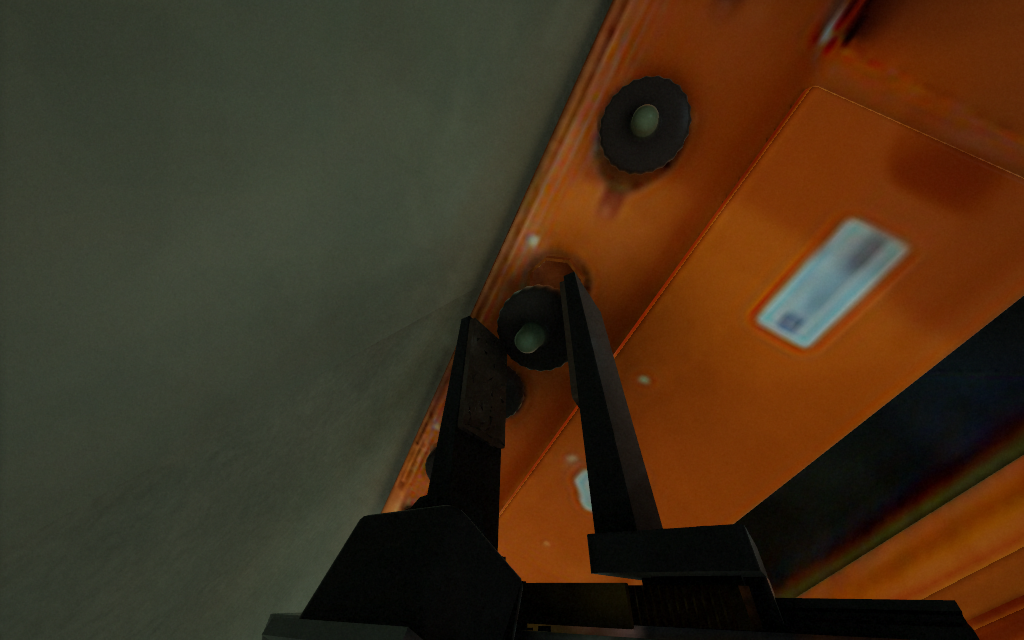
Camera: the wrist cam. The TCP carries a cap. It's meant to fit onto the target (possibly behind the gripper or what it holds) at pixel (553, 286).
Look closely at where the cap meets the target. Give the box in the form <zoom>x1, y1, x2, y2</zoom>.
<zoom>430, 240, 630, 440</zoom>
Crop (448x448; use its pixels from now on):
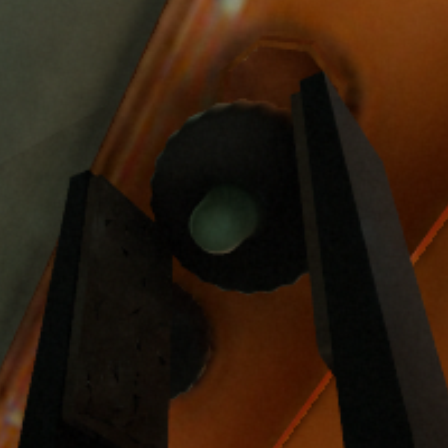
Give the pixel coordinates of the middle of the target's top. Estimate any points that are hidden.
(277, 105)
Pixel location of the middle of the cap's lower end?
(251, 191)
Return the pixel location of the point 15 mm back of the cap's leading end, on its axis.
(228, 214)
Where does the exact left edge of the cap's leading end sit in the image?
(163, 180)
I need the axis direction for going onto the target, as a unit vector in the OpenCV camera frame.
[0.31, -0.31, 0.90]
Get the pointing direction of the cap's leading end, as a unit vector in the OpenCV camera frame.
[0.35, -0.25, 0.90]
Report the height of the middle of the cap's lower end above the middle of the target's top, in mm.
33.2
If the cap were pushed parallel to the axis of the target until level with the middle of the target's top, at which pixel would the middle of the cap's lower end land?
(284, 144)
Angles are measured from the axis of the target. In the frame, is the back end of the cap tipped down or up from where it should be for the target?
up
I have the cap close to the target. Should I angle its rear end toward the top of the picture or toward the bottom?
Bottom
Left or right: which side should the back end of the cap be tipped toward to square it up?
Right
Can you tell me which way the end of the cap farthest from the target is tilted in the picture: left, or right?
Left
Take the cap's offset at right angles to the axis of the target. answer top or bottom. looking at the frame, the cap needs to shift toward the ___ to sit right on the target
top
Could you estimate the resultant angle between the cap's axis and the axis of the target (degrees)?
4
